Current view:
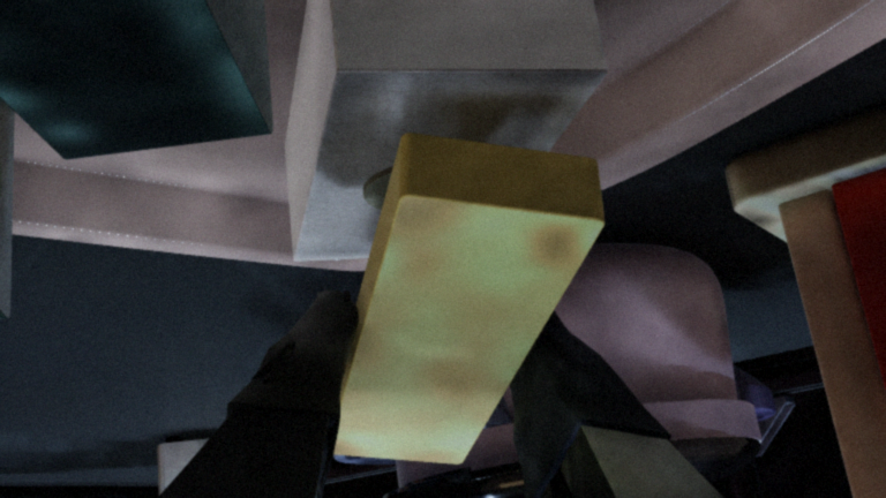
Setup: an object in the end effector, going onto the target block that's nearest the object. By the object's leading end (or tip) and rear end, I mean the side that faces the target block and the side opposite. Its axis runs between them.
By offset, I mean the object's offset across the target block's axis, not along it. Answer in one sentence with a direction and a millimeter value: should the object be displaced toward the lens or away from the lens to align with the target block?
It should be displaced 2 mm toward the lens.
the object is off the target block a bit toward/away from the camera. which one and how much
away, 2 mm
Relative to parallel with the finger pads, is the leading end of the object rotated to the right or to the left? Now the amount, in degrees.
Left, 1°
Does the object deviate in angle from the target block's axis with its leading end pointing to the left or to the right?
Right
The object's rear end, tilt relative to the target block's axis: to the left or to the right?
Left
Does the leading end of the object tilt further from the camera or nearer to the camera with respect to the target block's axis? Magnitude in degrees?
Further, 17°
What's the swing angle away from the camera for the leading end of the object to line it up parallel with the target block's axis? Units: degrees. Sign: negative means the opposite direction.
-17
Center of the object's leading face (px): [438, 305]
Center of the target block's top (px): [424, 192]
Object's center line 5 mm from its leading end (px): [438, 333]
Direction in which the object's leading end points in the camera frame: [0.00, -0.82, 0.57]
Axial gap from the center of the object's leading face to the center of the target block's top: 18 mm
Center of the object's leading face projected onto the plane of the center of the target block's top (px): [424, 196]
